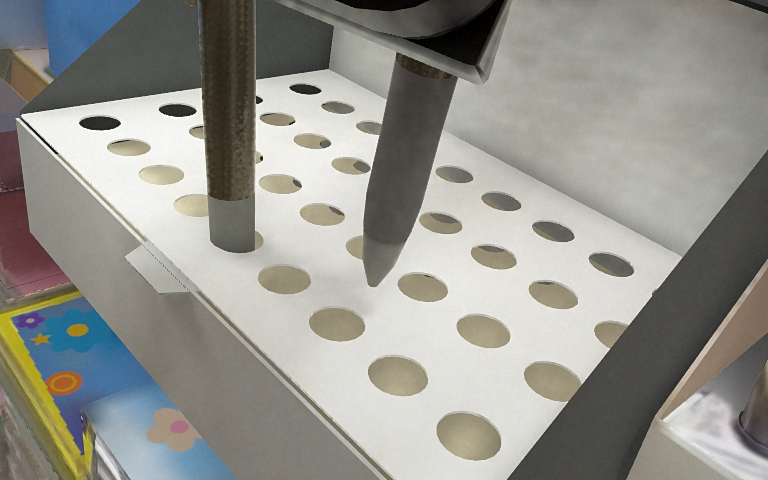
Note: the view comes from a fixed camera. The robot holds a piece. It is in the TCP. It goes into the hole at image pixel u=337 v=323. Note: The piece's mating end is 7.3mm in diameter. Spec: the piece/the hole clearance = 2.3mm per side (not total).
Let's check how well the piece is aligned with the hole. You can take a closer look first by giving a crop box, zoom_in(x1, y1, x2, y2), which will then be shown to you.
zoom_in(240, 140, 500, 400)
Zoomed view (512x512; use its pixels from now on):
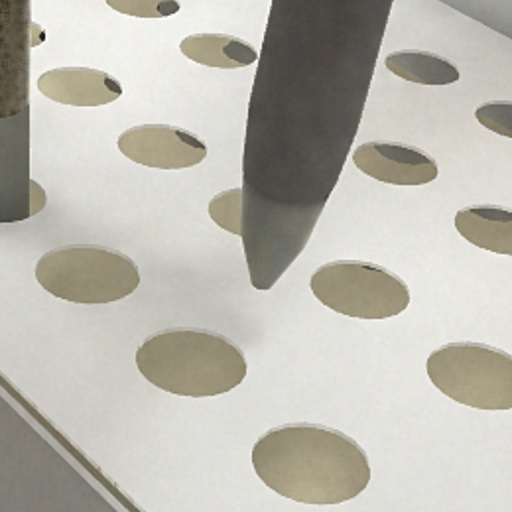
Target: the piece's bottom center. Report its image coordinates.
[261, 282]
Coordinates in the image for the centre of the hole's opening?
[191, 361]
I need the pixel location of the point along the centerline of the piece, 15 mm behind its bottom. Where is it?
[289, 171]
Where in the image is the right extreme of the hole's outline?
[247, 369]
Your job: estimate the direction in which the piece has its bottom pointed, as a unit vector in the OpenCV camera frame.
[-0.19, 0.77, 0.61]
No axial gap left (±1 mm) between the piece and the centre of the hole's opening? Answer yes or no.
No
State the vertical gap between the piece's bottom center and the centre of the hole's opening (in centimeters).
0.88 cm
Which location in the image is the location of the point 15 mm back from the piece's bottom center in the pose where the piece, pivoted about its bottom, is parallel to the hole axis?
[281, 159]
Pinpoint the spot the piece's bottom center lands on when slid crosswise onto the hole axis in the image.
[200, 293]
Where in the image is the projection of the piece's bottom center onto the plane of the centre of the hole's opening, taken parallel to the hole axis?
[251, 348]
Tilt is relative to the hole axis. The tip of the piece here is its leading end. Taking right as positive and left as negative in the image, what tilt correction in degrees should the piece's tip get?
3.5°
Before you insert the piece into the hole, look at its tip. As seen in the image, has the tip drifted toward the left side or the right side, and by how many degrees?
The left side, 3.5 degrees
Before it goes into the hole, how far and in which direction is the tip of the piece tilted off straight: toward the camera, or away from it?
7.1° away from the camera
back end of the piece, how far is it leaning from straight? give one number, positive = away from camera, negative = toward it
-7.1°
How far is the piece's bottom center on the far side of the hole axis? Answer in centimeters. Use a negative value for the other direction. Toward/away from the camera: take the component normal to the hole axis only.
0.36
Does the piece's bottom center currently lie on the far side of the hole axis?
Yes
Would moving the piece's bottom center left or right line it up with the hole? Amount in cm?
Left, 0.61 cm
